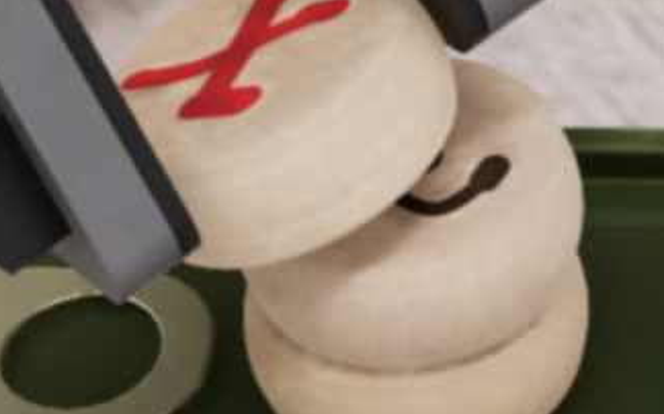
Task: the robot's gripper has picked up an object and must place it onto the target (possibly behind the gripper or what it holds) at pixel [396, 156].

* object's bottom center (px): [307, 165]
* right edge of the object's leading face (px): [463, 96]
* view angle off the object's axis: 60°
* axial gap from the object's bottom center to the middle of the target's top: 3.4 mm
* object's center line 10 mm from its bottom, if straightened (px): [285, 56]
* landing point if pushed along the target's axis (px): [314, 200]
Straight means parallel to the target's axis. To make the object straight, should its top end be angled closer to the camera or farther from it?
It should be angled closer to the camera.
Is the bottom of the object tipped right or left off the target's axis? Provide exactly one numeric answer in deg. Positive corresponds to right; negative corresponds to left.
15
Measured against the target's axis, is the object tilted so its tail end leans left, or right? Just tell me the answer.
left
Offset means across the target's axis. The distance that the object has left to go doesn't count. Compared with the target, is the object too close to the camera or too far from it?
Too close
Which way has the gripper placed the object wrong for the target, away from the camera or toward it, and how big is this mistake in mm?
Toward the camera, 2.9 mm.
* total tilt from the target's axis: 18°
